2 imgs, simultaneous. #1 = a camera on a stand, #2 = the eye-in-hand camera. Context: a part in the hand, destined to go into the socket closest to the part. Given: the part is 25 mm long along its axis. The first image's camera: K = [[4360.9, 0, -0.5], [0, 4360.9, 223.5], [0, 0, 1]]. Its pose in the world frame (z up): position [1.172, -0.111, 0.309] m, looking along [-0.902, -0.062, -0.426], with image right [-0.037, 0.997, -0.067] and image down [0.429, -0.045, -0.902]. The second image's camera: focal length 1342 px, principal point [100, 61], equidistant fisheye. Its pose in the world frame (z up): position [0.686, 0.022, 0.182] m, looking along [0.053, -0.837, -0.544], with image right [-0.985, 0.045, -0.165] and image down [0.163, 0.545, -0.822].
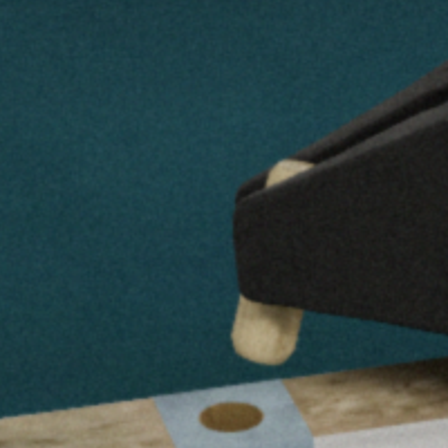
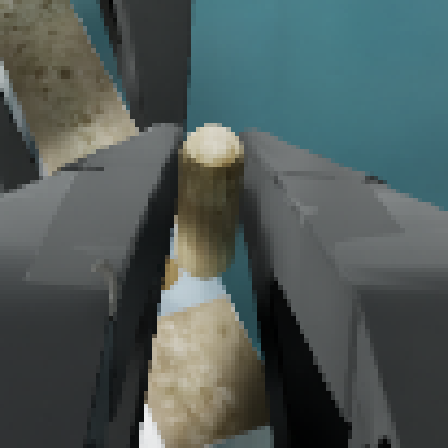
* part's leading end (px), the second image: [204, 259]

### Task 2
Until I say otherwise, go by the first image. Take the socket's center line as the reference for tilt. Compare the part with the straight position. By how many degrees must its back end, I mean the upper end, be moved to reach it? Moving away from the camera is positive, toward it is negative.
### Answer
-8°

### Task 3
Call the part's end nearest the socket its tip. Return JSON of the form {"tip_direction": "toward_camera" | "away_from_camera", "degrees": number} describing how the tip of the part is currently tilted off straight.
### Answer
{"tip_direction": "toward_camera", "degrees": 8}
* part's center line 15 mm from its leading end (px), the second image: [209, 193]
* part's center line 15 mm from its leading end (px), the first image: [286, 242]
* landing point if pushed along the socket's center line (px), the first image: [261, 387]

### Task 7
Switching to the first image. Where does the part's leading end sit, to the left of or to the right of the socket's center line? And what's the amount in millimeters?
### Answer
4.0 mm right

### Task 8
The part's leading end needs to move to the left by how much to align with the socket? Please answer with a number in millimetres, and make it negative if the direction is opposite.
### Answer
4.0
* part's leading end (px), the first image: [260, 354]

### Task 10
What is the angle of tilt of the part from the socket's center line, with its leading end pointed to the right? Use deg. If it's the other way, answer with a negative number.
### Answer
-15

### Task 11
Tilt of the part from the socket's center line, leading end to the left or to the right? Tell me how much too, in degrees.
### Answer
15 degrees left
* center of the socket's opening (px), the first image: [231, 417]

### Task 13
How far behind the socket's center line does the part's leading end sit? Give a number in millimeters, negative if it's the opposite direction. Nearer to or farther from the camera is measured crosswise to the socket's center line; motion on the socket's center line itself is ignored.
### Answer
7.5

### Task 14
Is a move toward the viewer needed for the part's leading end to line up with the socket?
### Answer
yes
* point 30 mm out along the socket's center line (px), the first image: [220, 198]
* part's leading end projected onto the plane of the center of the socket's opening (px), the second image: [208, 284]
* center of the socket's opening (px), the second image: [152, 274]
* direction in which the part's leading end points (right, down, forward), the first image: [-0.20, 0.93, 0.30]

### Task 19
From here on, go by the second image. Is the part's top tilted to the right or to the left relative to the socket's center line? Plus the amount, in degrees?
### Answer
7 degrees right

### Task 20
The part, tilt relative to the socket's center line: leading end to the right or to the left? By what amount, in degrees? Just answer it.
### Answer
7 degrees left

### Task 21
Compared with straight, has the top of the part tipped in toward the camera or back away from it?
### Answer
It has tipped 15 degrees in toward the camera.

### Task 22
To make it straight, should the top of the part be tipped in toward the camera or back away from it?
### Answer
It should be tipped 15 degrees back away from the camera.
